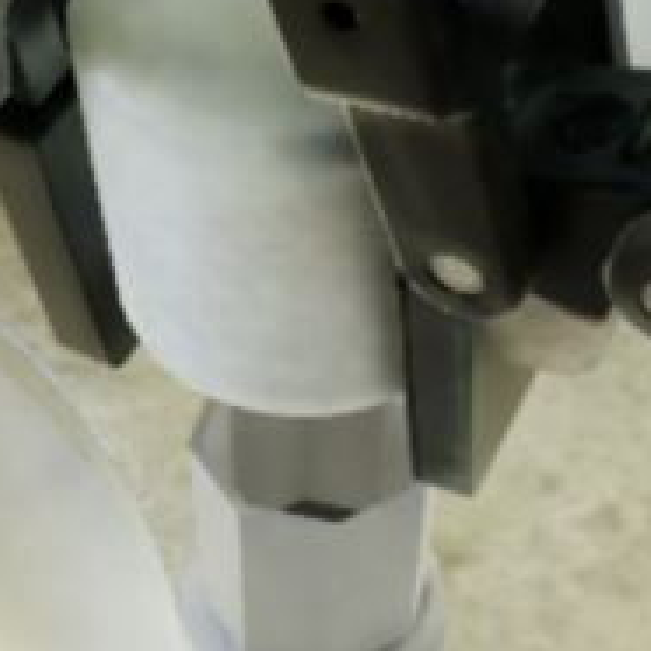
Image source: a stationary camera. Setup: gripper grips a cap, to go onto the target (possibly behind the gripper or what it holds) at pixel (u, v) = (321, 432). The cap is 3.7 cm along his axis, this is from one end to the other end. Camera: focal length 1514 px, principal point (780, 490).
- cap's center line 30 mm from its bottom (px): (288, 70)
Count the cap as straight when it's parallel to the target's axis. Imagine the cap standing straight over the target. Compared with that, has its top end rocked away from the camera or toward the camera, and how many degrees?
Toward the camera, 3 degrees.
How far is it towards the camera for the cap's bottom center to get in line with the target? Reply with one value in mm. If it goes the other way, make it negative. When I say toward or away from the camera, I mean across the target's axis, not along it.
-3.7
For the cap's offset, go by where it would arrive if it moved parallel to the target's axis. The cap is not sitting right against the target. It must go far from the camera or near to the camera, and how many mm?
Far from the camera, by 3.7 mm.
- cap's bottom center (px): (301, 291)
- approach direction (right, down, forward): [-0.24, 0.59, 0.77]
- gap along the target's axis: 28.3 mm
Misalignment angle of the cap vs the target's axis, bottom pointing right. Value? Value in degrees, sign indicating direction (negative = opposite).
+2
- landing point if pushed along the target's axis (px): (301, 456)
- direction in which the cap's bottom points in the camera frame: [-0.21, 0.55, 0.80]
